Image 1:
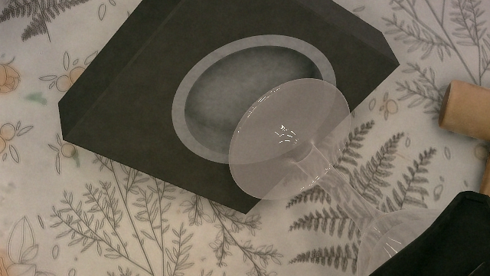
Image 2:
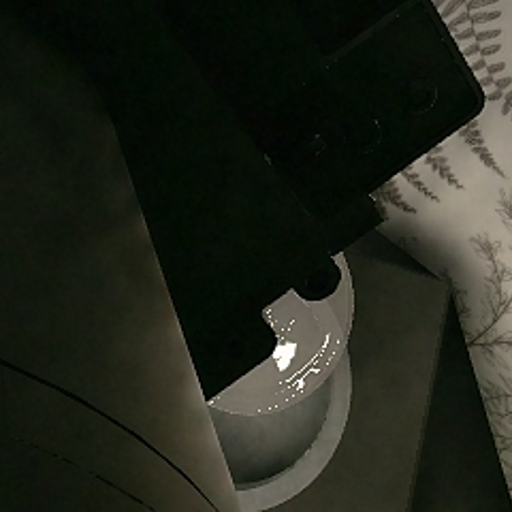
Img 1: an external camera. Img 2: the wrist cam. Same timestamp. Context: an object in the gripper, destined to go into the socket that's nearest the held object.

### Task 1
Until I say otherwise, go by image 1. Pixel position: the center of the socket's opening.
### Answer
(255, 103)

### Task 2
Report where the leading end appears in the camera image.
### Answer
(289, 139)

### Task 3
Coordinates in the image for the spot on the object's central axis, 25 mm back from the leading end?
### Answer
(316, 166)

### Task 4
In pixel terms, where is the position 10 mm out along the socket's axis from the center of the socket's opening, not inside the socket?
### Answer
(260, 117)

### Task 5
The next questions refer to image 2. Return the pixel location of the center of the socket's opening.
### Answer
(224, 369)

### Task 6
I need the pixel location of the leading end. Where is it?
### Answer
(250, 300)

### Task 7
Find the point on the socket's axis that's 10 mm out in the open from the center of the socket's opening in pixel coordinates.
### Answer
(220, 368)

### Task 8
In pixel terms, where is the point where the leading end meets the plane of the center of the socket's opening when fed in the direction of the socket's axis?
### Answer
(253, 302)

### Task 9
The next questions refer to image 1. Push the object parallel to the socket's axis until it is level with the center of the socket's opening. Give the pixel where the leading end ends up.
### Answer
(284, 125)

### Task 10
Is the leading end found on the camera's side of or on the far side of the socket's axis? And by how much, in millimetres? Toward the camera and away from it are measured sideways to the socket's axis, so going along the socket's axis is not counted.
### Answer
20.9 mm to the far side

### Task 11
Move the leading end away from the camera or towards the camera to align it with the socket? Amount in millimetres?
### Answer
20.9 mm towards

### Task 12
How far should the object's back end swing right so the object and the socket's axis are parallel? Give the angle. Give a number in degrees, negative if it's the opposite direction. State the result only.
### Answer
-16

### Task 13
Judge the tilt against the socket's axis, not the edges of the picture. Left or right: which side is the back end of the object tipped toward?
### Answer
Right

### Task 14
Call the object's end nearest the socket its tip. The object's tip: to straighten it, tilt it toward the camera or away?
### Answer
Toward, by 5°.
